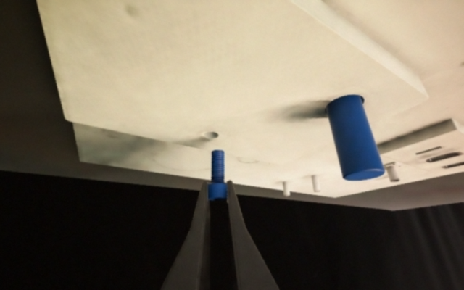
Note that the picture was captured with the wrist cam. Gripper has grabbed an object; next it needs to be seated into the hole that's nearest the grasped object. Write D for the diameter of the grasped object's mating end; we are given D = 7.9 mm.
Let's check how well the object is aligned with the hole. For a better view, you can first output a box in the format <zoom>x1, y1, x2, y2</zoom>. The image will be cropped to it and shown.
<zoom>160, 120, 260, 220</zoom>
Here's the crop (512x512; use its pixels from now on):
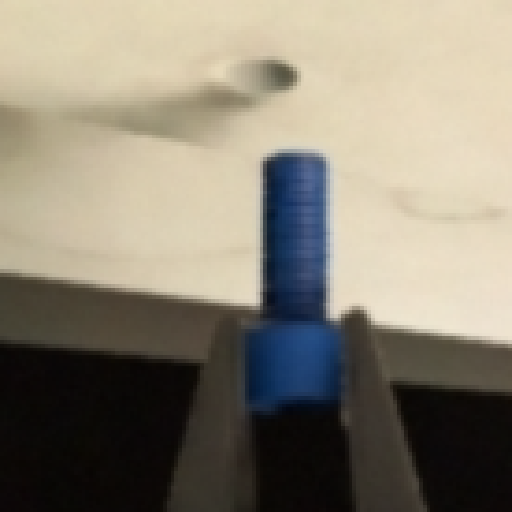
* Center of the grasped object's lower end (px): (296, 163)
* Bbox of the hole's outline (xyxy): [223, 59, 297, 94]
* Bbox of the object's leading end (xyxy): [262, 151, 329, 173]
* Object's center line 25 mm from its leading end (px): (294, 379)
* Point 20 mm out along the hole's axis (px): (255, 237)
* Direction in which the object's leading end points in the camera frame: [-0.02, -0.93, 0.36]
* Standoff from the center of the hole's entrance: 10.0 mm
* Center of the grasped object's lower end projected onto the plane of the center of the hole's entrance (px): (297, 87)
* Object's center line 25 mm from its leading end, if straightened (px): (292, 376)
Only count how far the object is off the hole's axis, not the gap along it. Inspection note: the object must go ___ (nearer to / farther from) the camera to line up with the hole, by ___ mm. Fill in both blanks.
Nearer to, 2.2 mm
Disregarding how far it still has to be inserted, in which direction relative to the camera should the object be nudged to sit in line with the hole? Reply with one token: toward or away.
toward
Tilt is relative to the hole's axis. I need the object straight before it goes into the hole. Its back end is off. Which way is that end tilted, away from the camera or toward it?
Away from the camera.
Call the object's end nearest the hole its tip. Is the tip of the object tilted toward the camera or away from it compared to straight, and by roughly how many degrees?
Toward the camera, 3.8°
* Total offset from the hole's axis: 5.0 mm
